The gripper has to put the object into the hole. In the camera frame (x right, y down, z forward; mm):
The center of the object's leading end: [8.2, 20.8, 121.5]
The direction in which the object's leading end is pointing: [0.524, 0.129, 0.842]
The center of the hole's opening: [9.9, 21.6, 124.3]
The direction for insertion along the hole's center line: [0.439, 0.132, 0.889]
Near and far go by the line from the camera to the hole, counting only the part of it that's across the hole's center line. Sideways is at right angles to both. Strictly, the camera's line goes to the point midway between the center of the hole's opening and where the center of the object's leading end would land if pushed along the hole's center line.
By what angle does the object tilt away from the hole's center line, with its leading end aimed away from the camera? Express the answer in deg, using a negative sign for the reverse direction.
-5.5

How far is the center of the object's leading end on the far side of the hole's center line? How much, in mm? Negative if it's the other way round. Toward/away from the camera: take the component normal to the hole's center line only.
0.3

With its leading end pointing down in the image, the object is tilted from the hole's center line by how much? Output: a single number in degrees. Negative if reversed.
0.5

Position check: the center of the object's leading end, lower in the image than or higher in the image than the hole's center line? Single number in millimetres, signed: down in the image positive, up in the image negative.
-0.4
